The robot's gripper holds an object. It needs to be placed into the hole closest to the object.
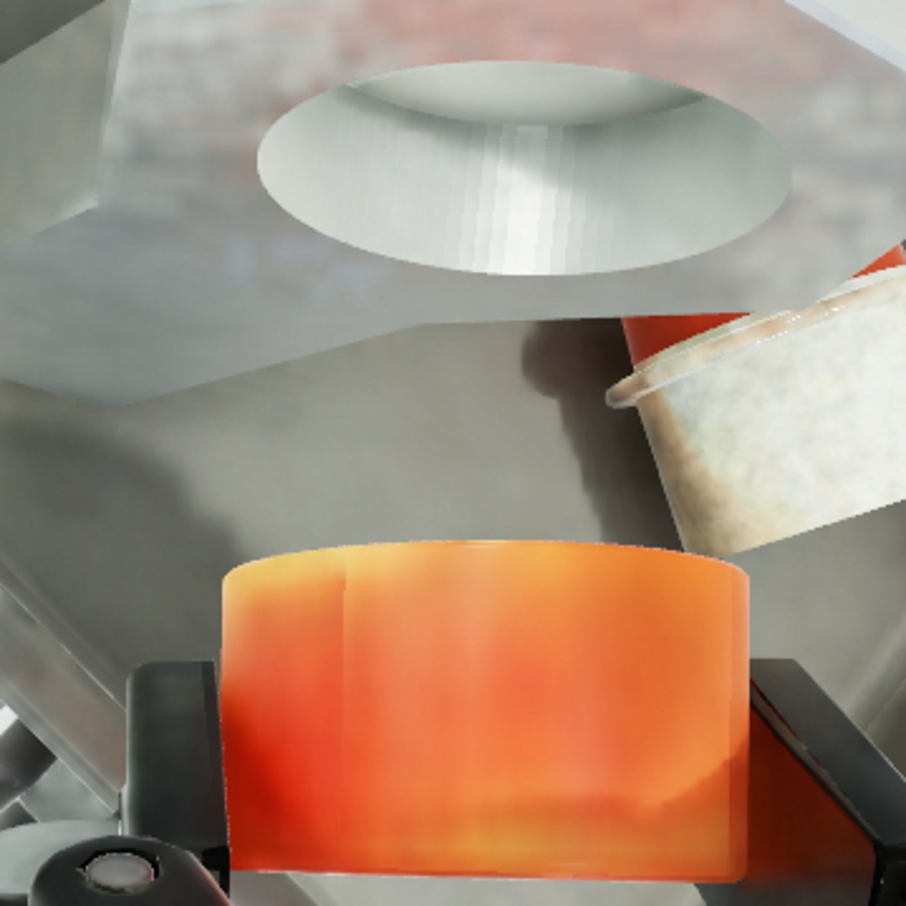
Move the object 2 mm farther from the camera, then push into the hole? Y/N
No. That move goes the wrong way. Swing the object's tail end 5° left and 3° closer to the camera, pivoting on its leading end. Move the object 2 mm closer to the camera. Then guide it straight in.
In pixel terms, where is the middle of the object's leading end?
(479,580)
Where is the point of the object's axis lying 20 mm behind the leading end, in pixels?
(476,819)
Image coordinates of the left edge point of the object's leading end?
(224,580)
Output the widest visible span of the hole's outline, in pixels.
532 px
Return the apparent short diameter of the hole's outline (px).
213 px
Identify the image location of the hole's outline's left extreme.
(258,170)
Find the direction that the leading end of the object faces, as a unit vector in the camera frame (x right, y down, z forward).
[0.02, -1.00, 0.05]
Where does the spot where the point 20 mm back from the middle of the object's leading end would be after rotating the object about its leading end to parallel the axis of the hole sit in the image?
(456,818)
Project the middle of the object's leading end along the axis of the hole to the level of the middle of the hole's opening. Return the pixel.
(517,190)
